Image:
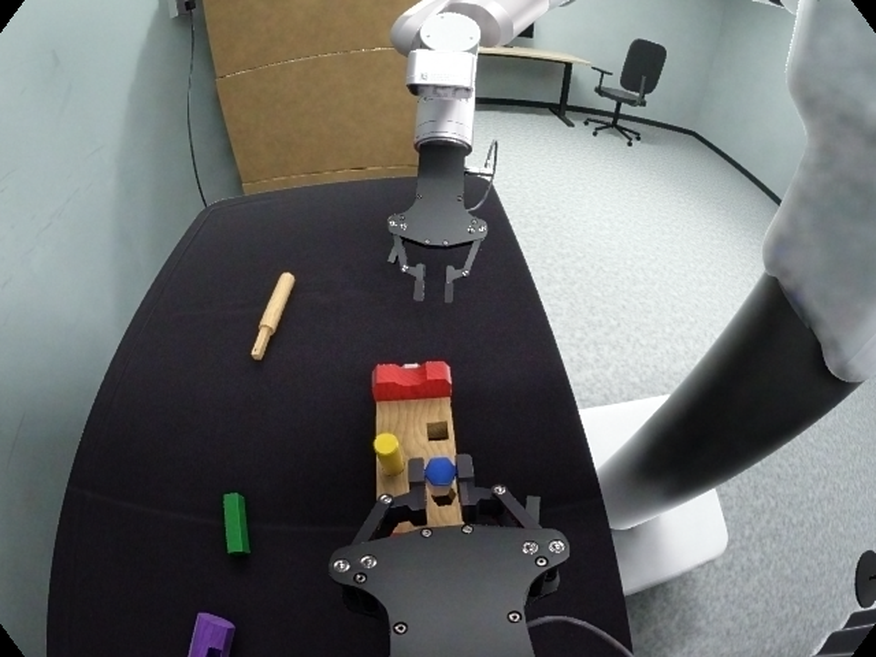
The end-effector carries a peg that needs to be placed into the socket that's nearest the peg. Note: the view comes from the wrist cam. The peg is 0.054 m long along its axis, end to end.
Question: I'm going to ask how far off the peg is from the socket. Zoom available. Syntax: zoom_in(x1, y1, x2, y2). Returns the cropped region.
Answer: zoom_in(360, 420, 500, 560)
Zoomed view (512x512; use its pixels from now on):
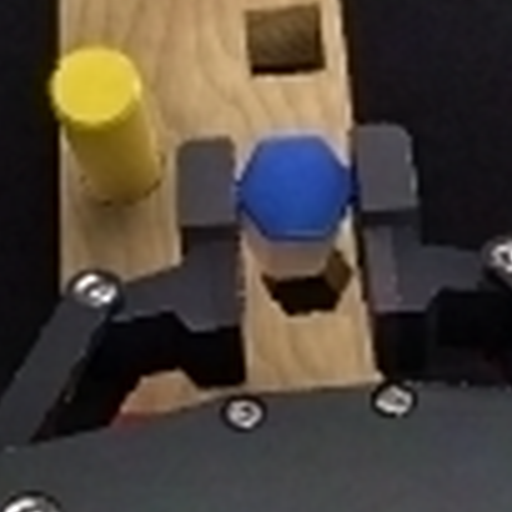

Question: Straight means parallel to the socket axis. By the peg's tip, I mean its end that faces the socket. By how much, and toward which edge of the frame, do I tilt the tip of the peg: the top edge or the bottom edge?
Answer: 9° toward the bottom edge

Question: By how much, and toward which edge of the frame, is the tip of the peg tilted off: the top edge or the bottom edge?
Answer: 9° toward the top edge

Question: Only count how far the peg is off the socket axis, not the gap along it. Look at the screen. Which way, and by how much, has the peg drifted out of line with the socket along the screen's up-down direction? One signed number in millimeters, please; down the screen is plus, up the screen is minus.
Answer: -2 mm

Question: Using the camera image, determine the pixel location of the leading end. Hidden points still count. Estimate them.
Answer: (291, 236)

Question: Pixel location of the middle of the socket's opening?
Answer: (307, 275)

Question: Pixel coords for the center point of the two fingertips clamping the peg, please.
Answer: (293, 183)

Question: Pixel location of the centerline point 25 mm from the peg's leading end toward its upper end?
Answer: (292, 216)

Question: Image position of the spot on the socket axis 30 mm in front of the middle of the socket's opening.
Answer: (309, 231)

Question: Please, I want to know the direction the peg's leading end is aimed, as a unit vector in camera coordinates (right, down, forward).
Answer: [0.00, 0.53, 0.85]

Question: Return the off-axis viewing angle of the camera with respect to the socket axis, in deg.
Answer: 15

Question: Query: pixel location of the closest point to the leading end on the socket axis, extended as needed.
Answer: (309, 246)

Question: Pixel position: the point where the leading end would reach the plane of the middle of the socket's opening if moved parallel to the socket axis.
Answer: (290, 265)

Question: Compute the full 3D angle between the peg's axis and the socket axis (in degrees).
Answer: 9
